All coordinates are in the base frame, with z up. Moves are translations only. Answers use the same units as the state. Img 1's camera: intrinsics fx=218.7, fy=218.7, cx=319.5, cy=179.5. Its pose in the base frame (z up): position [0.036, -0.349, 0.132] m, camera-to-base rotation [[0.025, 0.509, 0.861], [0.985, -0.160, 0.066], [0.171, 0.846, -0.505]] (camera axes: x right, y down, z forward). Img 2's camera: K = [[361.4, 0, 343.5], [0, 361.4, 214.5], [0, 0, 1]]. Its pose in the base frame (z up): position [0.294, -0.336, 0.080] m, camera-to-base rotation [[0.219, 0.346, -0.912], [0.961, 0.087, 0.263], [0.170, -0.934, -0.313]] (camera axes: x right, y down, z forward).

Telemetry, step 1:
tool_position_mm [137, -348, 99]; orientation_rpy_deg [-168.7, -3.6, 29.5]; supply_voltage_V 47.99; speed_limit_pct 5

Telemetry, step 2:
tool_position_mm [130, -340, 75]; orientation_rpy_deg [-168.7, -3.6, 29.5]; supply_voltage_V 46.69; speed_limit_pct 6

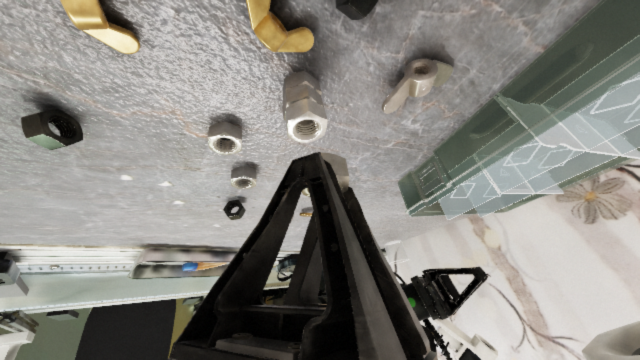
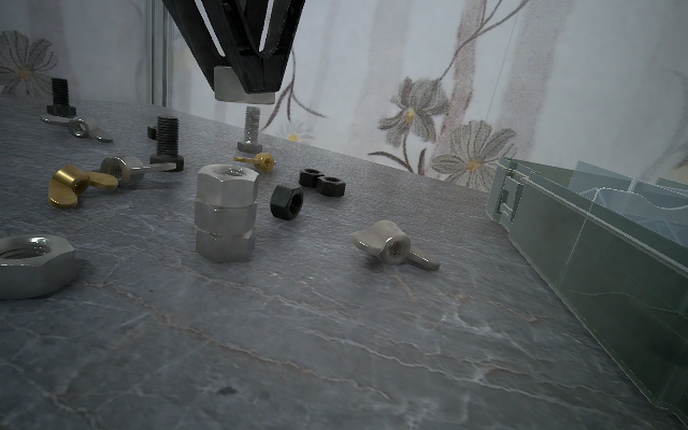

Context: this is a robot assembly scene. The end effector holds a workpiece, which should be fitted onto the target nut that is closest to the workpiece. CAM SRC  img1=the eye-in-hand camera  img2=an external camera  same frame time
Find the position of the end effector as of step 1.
[137, -348, 99]
